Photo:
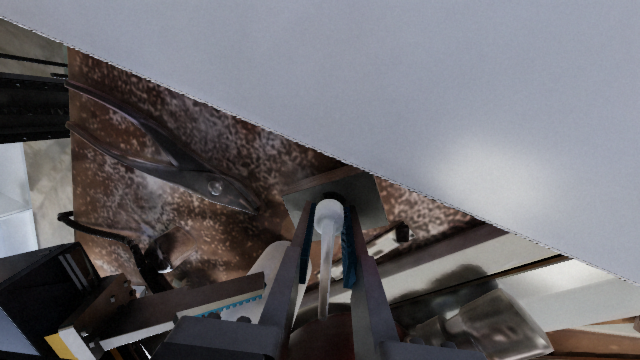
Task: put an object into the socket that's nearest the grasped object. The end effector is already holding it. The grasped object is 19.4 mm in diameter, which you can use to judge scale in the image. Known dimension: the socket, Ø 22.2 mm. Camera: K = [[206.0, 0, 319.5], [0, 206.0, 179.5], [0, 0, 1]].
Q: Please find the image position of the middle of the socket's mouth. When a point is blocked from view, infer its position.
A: (331, 206)

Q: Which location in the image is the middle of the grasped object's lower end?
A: (329, 211)

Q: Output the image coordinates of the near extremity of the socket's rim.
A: (336, 192)

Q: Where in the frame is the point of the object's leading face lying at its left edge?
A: (315, 208)

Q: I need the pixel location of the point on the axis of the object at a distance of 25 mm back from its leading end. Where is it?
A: (328, 235)

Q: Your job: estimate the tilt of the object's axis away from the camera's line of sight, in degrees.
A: 31

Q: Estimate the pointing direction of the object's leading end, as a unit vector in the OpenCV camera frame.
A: [0.08, -0.37, 0.93]

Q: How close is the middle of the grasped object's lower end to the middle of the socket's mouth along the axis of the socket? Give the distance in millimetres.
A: 6.8 mm

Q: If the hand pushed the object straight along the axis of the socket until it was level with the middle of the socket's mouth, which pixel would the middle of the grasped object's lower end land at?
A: (331, 207)

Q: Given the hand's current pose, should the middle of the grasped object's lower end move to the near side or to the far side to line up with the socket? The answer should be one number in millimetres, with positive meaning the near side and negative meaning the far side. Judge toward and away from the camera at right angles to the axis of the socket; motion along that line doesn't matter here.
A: +0.6

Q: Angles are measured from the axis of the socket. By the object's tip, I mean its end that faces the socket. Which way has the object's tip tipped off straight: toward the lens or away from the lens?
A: Toward the lens, by 2°.

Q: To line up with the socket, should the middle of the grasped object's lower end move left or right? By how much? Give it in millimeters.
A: 0.3 mm right
